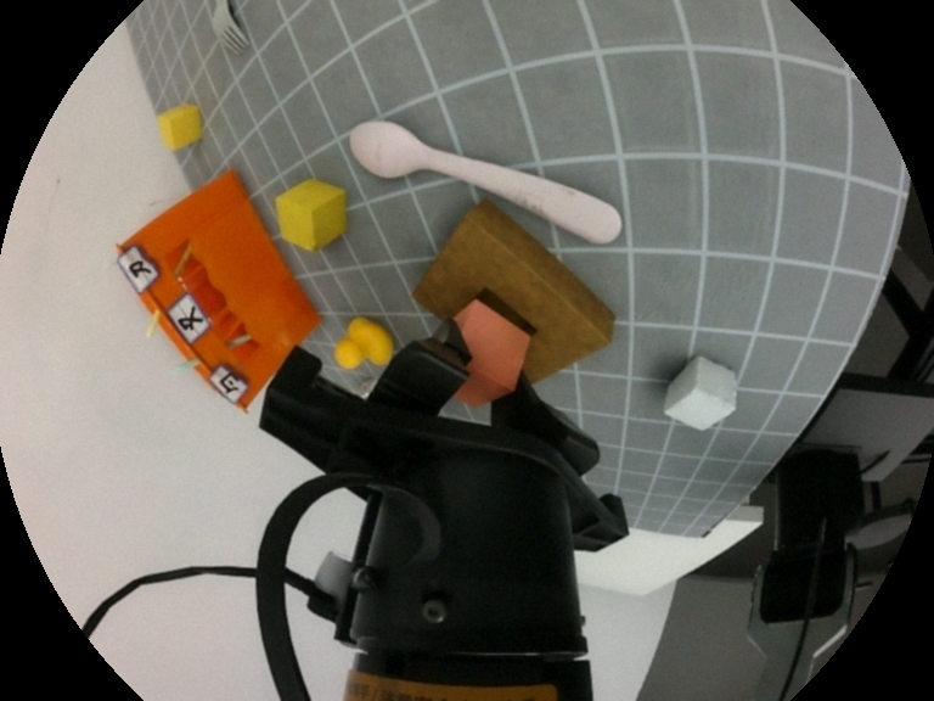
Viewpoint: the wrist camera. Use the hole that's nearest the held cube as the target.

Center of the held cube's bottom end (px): (485, 331)
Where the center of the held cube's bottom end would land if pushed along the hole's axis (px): (493, 316)
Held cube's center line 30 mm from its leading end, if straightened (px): (461, 371)
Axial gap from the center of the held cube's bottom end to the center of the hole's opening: 12.7 mm

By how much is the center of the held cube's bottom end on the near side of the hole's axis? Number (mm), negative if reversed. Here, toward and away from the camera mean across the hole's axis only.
5.6

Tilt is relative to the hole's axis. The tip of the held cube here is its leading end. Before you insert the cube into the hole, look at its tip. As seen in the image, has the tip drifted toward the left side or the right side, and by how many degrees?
The left side, 9 degrees

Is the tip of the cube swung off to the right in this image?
No.
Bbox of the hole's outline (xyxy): [453, 286, 539, 357]

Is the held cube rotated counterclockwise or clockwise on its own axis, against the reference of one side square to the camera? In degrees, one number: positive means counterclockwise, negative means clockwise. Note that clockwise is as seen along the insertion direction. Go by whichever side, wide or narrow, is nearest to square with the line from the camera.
-23
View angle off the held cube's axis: 53°

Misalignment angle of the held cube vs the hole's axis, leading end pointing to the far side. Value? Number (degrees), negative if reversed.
-3

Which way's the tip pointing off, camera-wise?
Toward the camera.

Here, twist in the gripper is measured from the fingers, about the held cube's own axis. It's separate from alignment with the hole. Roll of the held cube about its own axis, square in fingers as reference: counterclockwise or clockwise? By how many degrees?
Clockwise, 1°
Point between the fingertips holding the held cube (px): (476, 350)
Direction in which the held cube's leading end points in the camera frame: [0.29, -0.79, 0.54]
